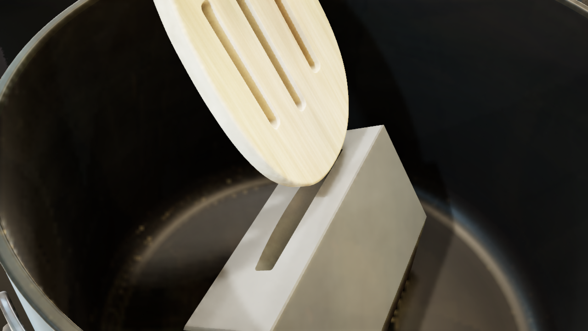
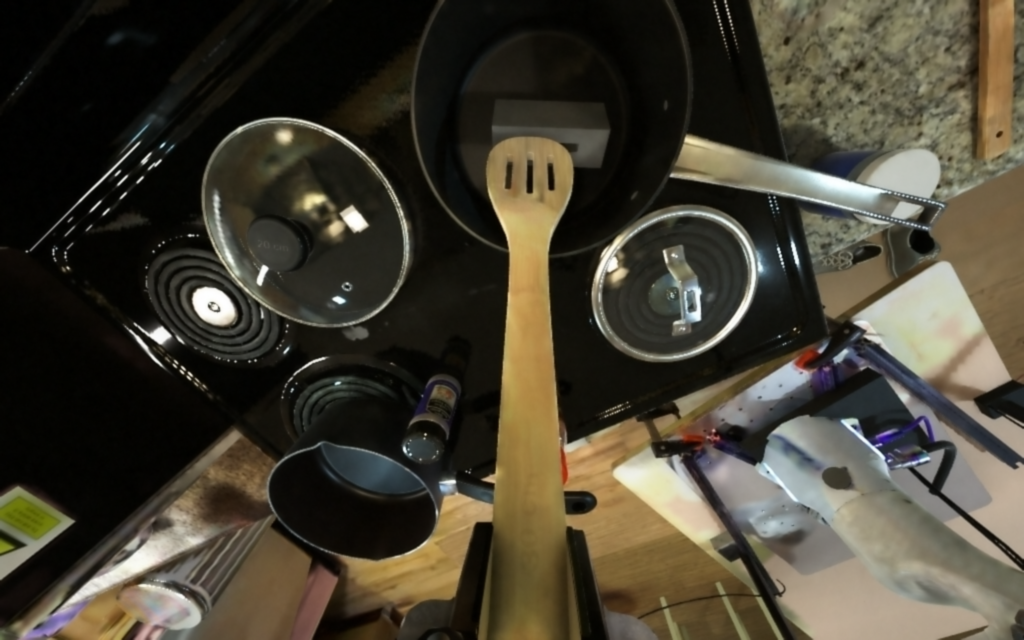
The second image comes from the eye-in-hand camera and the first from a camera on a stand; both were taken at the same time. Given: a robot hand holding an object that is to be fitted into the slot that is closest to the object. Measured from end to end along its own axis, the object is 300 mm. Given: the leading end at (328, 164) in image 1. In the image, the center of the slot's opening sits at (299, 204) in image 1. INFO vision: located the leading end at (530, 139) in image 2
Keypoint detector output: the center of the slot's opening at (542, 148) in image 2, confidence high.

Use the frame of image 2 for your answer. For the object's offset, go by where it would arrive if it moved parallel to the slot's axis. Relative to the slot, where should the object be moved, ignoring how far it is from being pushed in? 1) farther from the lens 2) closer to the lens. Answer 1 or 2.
1

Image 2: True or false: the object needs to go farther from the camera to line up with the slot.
True

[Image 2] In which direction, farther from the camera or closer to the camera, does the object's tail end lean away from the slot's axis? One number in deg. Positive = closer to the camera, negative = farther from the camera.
0
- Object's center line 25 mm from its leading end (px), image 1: (292, 97)
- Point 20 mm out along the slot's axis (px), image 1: (269, 154)
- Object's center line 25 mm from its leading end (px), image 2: (530, 158)
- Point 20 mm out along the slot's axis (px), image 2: (543, 162)
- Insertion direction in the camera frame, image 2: [0.04, -0.83, 0.56]
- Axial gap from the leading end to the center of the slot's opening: 6.6 mm
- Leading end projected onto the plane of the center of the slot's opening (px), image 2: (530, 135)
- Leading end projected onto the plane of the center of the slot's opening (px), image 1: (336, 181)
